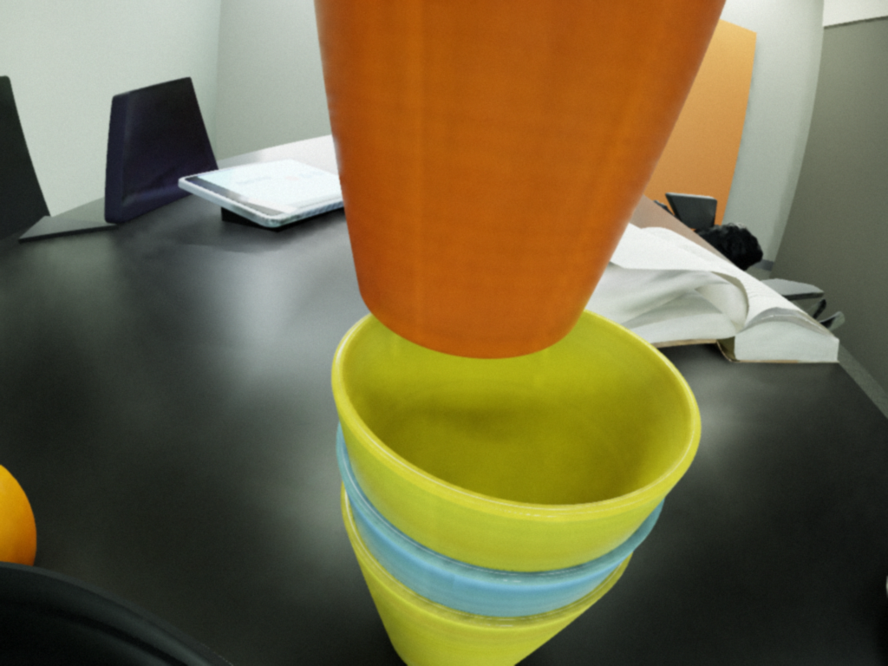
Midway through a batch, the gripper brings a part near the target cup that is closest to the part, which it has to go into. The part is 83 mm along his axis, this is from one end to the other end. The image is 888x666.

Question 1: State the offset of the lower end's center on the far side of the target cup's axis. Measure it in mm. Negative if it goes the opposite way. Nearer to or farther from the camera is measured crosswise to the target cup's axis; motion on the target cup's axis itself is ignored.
+23.3

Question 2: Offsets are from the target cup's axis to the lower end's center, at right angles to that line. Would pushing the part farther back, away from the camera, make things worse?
Yes

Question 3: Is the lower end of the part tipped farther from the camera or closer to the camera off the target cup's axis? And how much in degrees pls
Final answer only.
Farther, 11°

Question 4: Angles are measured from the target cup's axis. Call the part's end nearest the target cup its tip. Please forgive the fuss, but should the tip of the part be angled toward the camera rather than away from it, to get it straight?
Yes

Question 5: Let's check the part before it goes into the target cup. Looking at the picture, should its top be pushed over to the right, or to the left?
Left
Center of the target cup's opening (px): (524,366)
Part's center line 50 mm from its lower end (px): (501,81)
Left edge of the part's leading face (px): (365,268)
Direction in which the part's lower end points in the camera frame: [-0.09, 0.77, 0.64]
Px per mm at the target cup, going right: 4.8
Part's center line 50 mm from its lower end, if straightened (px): (495,79)
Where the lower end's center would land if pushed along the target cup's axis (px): (468,308)
